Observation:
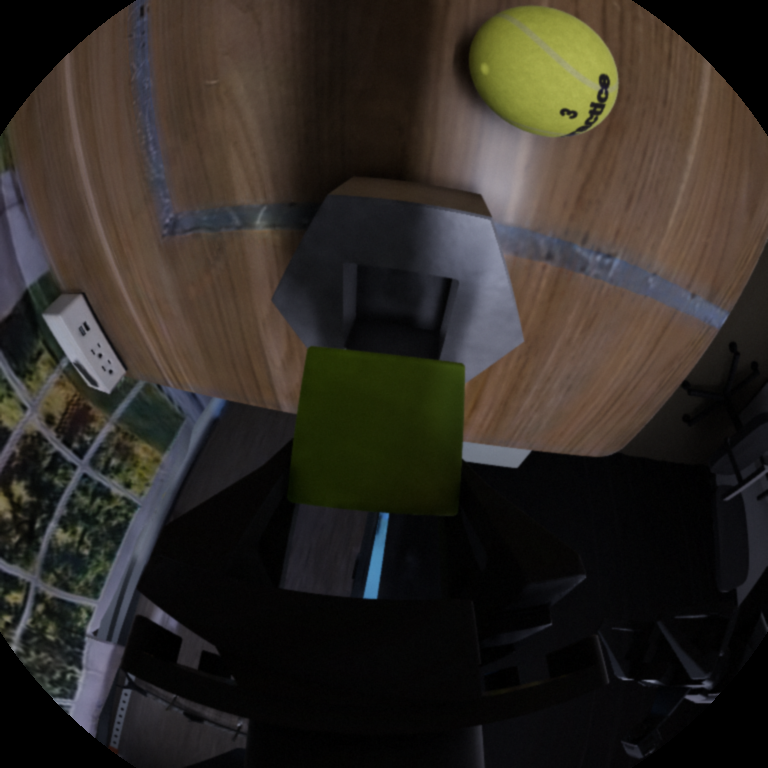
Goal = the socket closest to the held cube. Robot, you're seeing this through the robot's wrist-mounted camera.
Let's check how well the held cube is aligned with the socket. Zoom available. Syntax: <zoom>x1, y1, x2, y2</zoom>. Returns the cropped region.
<zoom>190, 220, 580, 610</zoom>
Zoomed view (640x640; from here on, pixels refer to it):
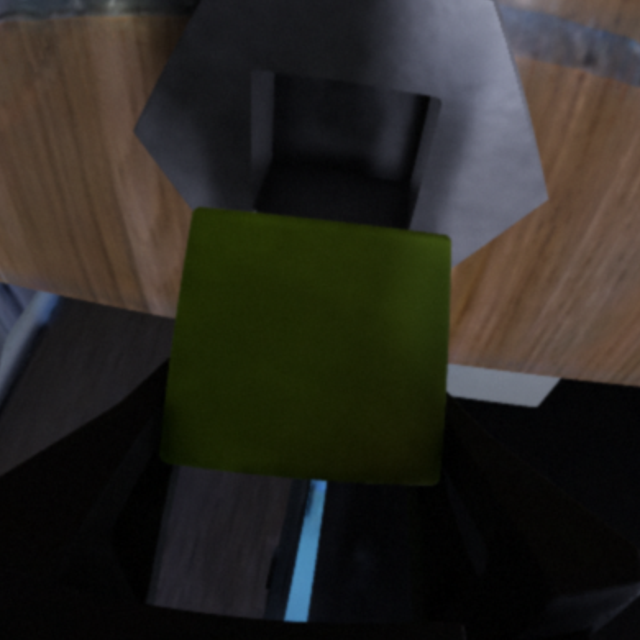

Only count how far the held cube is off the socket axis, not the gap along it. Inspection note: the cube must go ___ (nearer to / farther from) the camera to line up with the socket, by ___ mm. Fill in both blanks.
Farther from, 1 mm

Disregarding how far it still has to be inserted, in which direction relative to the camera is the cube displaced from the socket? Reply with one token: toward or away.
toward

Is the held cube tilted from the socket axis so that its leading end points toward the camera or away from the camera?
Toward

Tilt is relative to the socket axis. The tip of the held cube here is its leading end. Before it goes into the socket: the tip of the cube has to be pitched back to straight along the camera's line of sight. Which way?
Away from the lens

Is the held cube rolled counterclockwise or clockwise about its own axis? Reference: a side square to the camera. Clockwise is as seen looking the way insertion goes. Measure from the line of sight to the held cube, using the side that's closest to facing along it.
Clockwise

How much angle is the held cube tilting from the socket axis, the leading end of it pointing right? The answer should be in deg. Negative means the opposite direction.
-8

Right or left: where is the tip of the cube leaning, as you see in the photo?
left
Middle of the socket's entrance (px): (336, 159)
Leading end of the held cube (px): (314, 255)
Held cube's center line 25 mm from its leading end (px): (305, 349)
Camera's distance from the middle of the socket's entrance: 17.1 cm
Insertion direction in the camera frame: [0.16, -0.73, 0.67]
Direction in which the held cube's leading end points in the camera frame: [0.09, -0.96, 0.26]
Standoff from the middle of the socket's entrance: 45 mm
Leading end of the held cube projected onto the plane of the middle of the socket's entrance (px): (338, 157)
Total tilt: 27°
